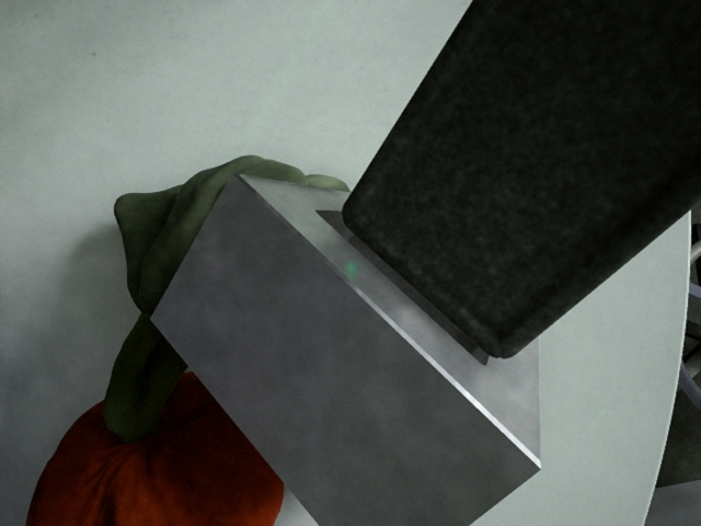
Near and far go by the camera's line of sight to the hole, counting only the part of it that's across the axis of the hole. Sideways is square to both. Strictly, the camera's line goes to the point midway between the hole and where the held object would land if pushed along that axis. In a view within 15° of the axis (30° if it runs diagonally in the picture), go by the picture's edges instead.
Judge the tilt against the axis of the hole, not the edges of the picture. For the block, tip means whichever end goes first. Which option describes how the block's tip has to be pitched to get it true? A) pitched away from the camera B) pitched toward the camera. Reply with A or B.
B
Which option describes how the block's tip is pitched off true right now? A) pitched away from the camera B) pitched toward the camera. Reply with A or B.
A
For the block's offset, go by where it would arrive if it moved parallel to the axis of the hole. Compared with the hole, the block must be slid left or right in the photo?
Left
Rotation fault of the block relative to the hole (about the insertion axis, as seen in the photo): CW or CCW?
CCW
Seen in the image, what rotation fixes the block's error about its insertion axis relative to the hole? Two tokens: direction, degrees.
clockwise 2
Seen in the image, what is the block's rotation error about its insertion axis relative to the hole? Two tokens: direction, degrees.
anticlockwise 2
